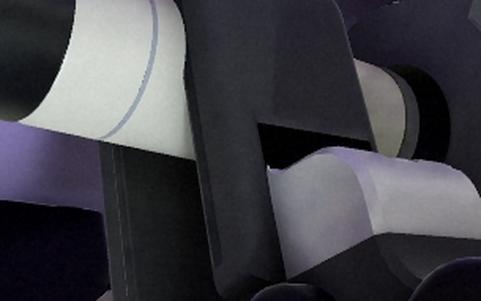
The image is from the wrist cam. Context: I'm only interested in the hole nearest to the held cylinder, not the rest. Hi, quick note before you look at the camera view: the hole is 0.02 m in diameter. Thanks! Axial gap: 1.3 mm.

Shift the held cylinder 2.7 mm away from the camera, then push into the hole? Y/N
No. That move goes the wrong way. Tilt the held cylinder's back end 3° down in the image and 3° towards the camera, pivoting on its leading end. Move the held cylinder 2.7 mm towards the camera. Then slide it straight in.
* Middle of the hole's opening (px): (393, 134)
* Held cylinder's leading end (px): (372, 132)
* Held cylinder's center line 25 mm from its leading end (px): (231, 93)
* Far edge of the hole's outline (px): (343, 124)
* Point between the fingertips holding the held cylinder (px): (214, 33)
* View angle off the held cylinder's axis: 46°
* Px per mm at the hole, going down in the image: 7.1
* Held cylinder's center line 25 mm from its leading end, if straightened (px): (235, 104)
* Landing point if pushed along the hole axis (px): (379, 133)
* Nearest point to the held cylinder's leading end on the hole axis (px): (386, 132)
